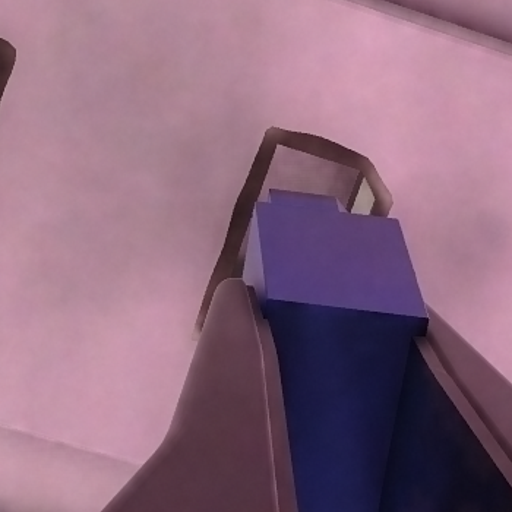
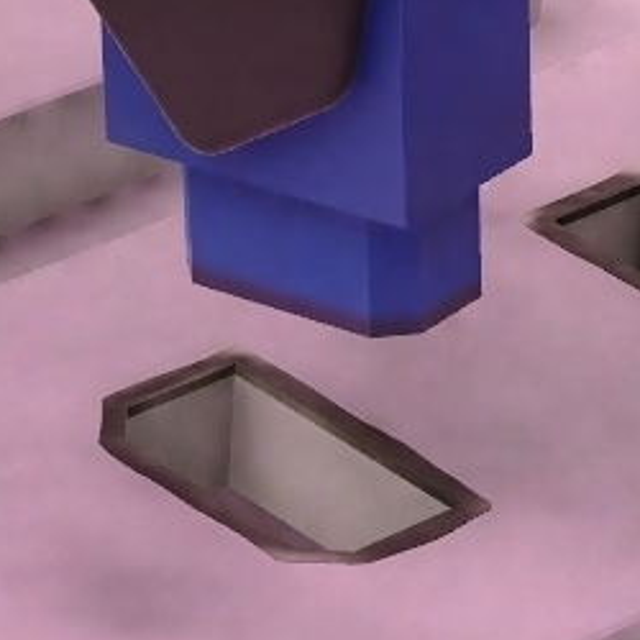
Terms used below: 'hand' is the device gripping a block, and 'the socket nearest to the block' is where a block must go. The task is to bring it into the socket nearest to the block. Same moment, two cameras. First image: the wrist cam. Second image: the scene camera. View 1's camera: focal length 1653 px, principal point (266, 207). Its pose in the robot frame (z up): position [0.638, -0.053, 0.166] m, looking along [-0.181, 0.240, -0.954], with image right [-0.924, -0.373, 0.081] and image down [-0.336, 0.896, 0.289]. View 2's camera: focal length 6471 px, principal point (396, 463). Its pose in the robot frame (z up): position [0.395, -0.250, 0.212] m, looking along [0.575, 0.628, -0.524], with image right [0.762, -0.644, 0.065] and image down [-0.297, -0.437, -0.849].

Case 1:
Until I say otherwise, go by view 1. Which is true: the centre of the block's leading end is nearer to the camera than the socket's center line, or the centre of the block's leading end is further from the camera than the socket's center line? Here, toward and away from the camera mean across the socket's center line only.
Nearer

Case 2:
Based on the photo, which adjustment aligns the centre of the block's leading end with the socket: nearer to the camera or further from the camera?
Further

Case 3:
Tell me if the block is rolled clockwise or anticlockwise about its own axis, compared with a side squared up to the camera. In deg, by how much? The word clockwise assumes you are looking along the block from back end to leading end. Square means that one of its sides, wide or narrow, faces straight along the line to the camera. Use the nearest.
Clockwise, 18°

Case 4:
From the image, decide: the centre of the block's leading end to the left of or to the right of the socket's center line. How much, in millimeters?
Left, 1 mm

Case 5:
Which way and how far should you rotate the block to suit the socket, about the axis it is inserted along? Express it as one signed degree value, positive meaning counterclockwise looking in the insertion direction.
-11°

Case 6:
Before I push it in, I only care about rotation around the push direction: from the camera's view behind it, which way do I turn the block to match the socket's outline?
Clockwise

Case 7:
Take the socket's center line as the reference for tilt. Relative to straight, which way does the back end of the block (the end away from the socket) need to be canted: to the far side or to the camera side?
Camera side

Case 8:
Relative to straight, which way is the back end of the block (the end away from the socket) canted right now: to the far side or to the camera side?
Far side

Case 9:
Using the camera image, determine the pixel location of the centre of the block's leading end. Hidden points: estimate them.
(298, 279)

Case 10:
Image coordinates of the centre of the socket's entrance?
(297, 254)

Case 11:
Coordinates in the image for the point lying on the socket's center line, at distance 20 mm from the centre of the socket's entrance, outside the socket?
(320, 329)

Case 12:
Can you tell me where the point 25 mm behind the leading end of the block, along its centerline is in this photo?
(322, 425)

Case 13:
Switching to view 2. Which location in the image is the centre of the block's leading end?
(322, 285)

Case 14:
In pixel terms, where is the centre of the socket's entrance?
(277, 462)

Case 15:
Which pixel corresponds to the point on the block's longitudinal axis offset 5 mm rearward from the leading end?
(320, 205)

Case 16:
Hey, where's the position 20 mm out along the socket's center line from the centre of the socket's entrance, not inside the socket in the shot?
(297, 158)

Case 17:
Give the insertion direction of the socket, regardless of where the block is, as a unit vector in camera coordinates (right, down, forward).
[-0.06, 0.85, 0.52]

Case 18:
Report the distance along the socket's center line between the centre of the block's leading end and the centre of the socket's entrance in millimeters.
12 mm

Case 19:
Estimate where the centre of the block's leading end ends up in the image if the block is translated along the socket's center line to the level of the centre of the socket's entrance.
(310, 462)

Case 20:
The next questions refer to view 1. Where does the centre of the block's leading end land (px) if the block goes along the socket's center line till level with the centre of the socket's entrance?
(286, 238)

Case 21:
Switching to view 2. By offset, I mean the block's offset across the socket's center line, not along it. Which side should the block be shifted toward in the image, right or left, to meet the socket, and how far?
Left, 2 mm

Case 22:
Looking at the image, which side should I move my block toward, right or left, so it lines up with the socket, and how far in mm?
Left, 2 mm
